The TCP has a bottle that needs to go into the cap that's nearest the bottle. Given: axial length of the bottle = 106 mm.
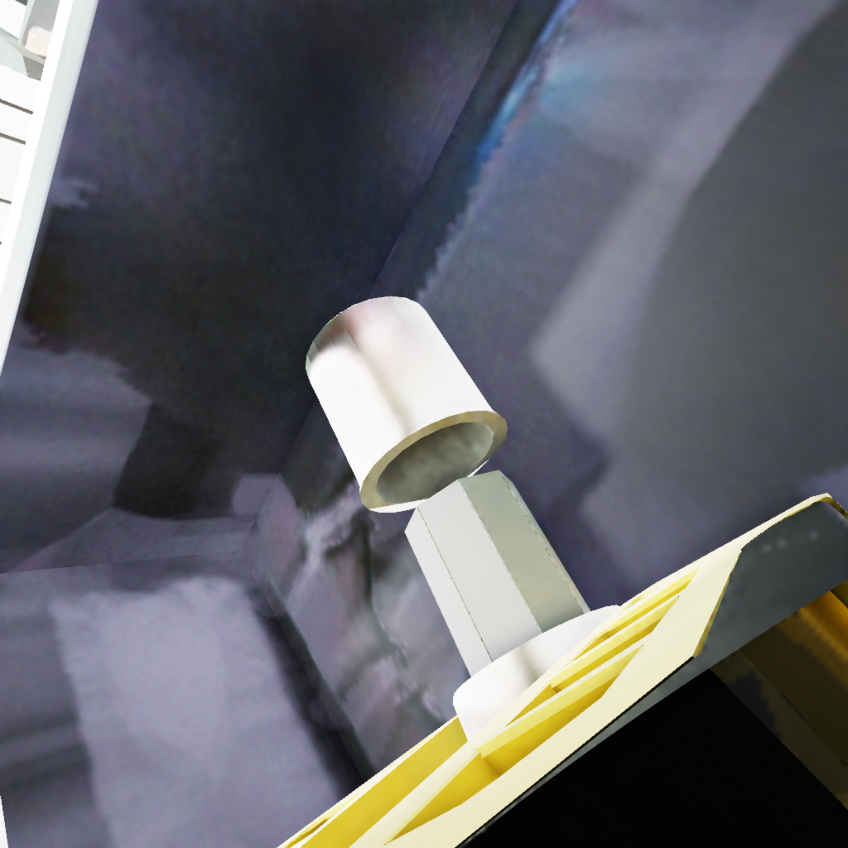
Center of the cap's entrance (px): [436, 464]
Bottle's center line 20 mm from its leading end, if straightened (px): [532, 634]
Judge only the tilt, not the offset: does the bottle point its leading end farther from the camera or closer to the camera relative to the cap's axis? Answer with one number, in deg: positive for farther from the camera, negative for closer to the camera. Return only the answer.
3
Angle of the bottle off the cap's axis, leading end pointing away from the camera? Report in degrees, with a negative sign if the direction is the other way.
3
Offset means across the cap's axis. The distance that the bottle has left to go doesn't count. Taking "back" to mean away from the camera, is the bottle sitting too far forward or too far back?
too far back
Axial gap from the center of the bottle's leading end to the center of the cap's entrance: 5.5 mm
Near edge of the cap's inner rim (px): [420, 438]
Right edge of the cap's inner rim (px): [493, 432]
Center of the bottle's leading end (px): [459, 506]
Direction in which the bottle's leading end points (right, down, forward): [-0.41, -0.74, 0.53]
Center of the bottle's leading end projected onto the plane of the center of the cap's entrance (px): [441, 476]
